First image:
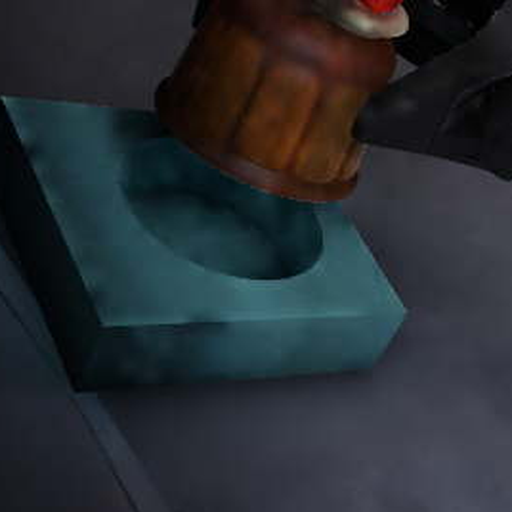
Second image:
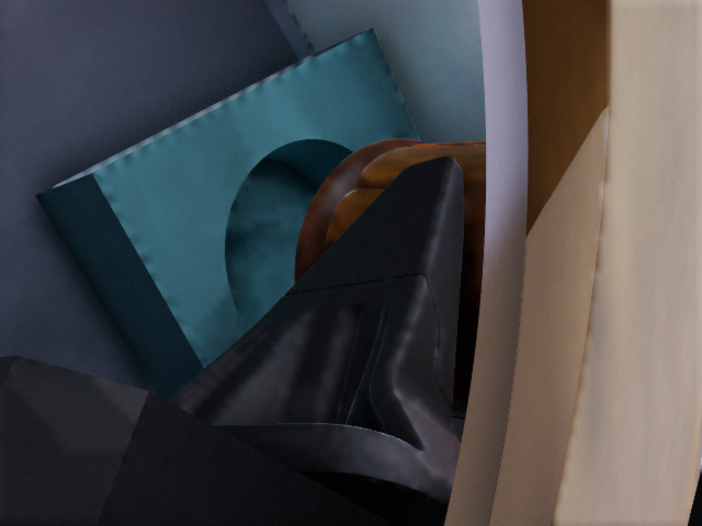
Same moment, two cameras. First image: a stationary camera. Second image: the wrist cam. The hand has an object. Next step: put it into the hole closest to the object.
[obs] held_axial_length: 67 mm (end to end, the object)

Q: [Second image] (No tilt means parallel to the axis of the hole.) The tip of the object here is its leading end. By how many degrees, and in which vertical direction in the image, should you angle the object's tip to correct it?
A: 8° down
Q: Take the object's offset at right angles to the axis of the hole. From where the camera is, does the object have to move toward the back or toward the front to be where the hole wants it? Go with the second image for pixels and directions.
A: back
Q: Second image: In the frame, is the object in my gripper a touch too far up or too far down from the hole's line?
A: down
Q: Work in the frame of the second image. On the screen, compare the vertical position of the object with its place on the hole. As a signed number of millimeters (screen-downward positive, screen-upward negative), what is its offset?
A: +5 mm
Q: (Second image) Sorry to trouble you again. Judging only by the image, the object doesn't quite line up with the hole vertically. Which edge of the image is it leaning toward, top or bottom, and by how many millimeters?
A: Bottom, 5 mm
